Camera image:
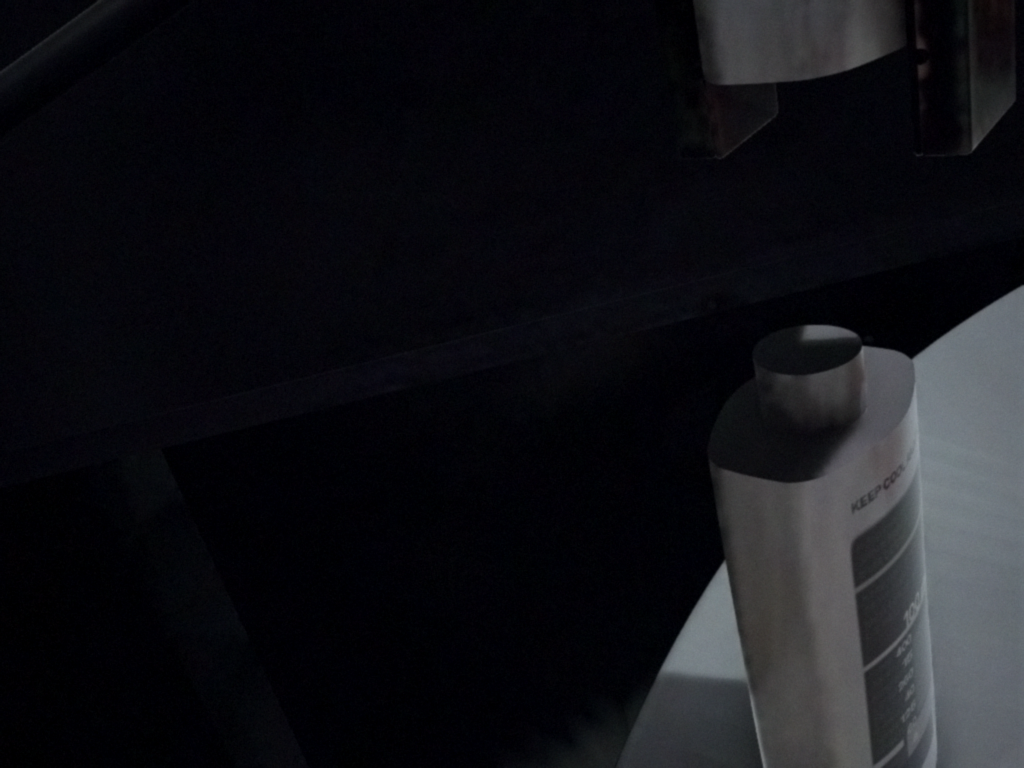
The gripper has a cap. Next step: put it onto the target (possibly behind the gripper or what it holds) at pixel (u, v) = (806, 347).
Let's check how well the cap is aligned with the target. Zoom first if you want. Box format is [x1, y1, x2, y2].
[514, 0, 1024, 510]
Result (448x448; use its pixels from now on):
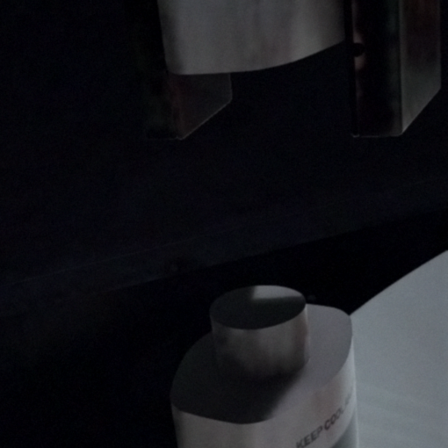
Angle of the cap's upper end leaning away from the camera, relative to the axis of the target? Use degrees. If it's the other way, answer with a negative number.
0
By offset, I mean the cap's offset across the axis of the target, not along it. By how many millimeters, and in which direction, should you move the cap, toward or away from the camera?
2 mm away from the camera
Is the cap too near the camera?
Yes
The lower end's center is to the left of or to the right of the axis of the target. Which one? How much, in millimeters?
Right, 9 mm
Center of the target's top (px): (257, 305)
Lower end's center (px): (282, 29)
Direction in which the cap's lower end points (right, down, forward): [0.24, 0.86, 0.46]
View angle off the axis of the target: 62°
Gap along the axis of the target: 51 mm
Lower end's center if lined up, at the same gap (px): (227, 37)
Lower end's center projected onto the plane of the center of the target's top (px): (304, 307)
